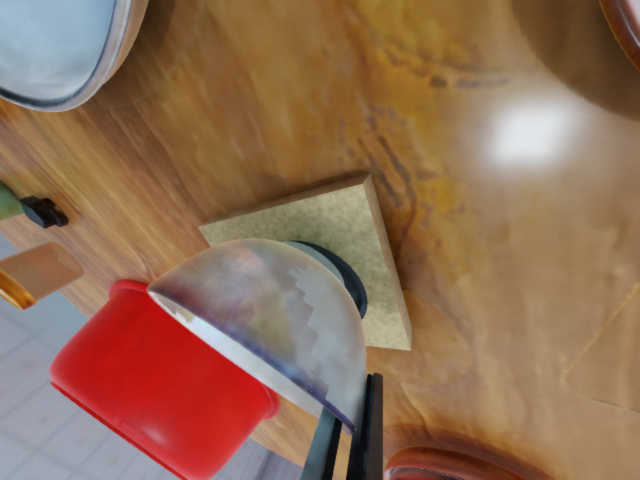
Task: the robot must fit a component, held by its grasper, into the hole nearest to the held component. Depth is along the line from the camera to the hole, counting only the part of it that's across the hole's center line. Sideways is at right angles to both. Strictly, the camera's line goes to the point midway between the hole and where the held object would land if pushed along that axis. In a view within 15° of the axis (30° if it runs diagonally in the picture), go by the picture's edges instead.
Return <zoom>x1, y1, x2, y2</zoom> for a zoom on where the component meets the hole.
<zoom>140, 160, 460, 480</zoom>
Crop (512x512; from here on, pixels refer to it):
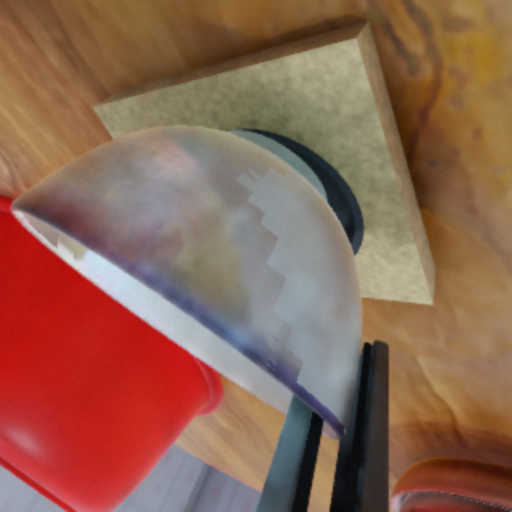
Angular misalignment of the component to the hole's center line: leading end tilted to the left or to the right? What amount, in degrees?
right, 1°
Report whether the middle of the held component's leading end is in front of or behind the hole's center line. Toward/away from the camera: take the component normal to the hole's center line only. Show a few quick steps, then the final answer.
Leading end at [268, 178], hole at [271, 209]
Gap along the axis ≈ 8.9 mm
Pushed straight in, it lands at [276, 166]
Its miss has a component of 38.6 px toward the viewer
Scale that way ≈ 1.45 px/mm
Offset = 38.6 / 1.45 = 26.6 mm
Answer: in front
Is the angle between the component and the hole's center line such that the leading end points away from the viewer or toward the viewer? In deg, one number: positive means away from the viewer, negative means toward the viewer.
-14
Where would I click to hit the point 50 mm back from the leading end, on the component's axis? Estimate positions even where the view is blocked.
[194, 287]
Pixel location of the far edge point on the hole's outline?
[245, 248]
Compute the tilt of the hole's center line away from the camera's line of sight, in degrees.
51°
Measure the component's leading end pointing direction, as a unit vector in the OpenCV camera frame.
[0.47, -0.65, 0.60]
